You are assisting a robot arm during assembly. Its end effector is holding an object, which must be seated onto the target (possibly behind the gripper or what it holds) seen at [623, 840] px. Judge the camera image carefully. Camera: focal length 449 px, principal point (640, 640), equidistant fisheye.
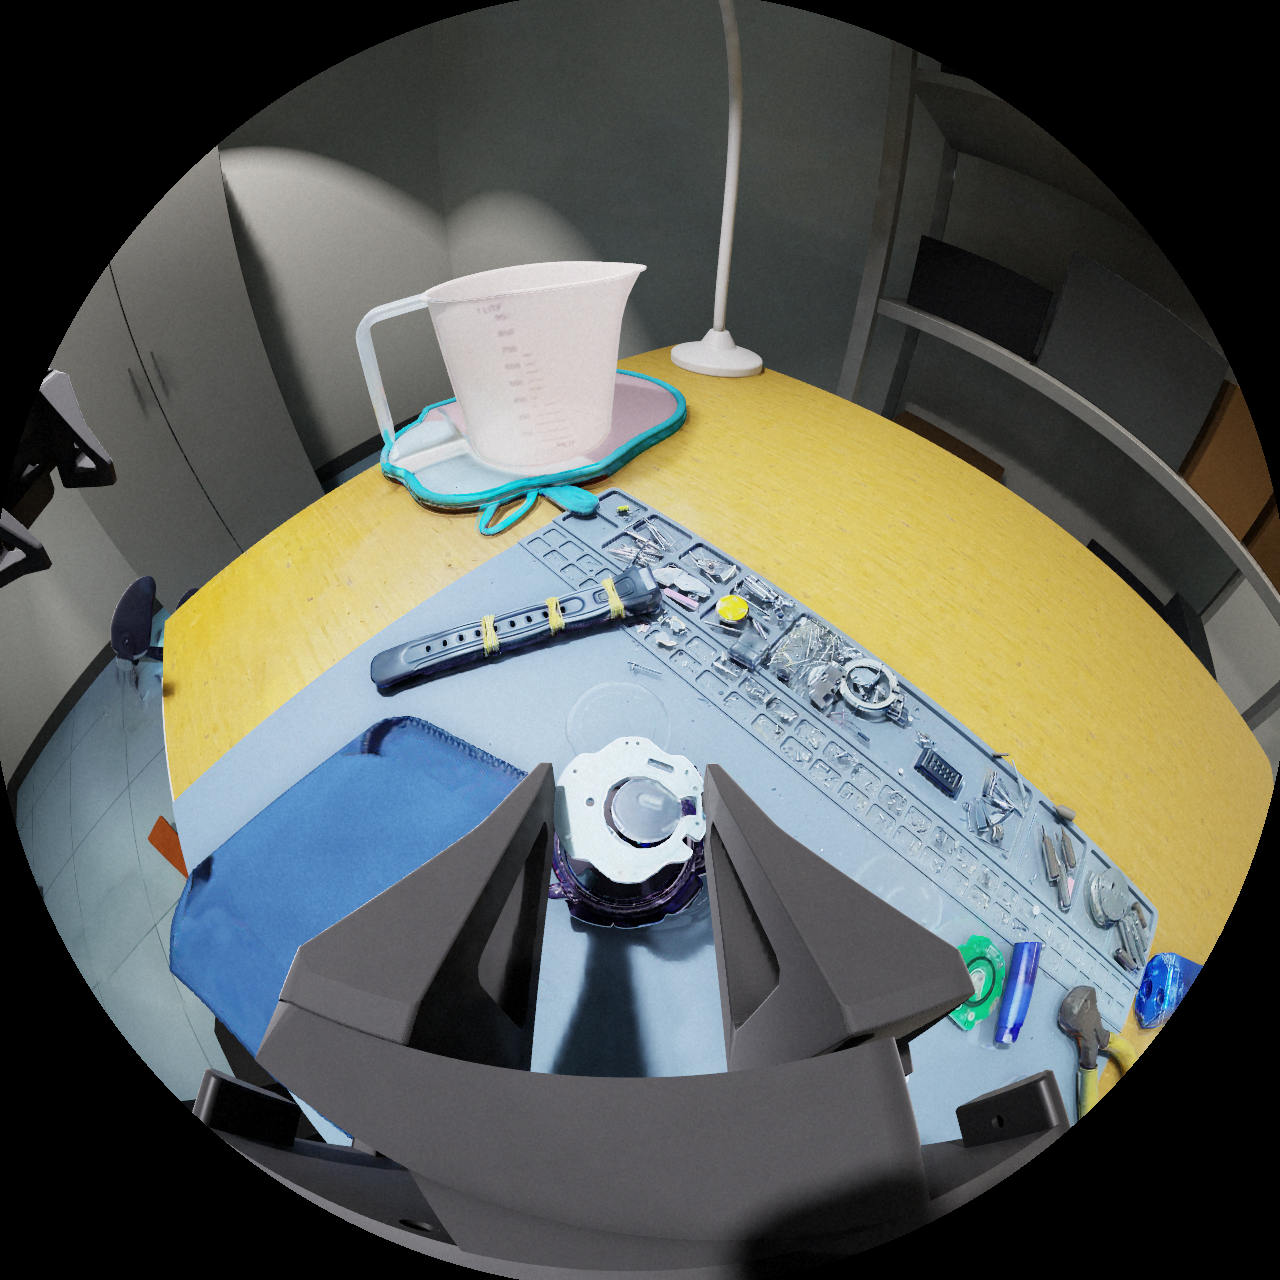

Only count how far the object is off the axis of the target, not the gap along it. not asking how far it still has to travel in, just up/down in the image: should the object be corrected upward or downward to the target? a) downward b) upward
a
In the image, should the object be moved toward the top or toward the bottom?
Bottom
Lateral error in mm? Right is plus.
2.3 mm
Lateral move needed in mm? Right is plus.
-2.3 mm
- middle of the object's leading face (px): (630, 809)
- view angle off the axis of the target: 11°
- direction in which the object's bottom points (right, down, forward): [0.02, 0.62, 0.78]
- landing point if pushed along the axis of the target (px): (631, 834)
